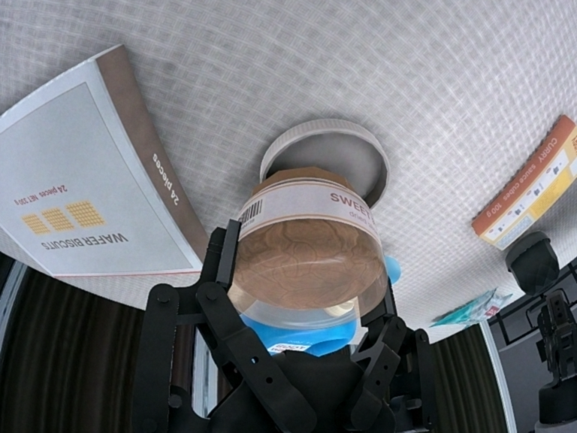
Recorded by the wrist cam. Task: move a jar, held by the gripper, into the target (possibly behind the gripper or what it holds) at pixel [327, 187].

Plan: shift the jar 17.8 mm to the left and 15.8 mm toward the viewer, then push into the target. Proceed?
Not yet. That move goes the wrong way. Swing the jar's rear end 3 degrees to the right and 4 degrees away from the viewer, pivoting on its leading end. Shift the jar 17.8 mm to the right and 15.8 mm toward the viewer. Then push it straight in.

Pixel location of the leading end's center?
(304, 215)

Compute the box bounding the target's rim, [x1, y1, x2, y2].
[265, 132, 387, 227]

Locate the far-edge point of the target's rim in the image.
(332, 226)

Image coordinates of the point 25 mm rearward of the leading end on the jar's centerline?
(305, 245)

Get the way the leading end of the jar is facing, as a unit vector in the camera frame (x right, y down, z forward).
[0.01, -0.69, 0.72]

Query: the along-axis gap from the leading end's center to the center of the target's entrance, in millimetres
5.6

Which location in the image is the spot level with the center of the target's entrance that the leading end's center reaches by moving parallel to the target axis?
(303, 209)
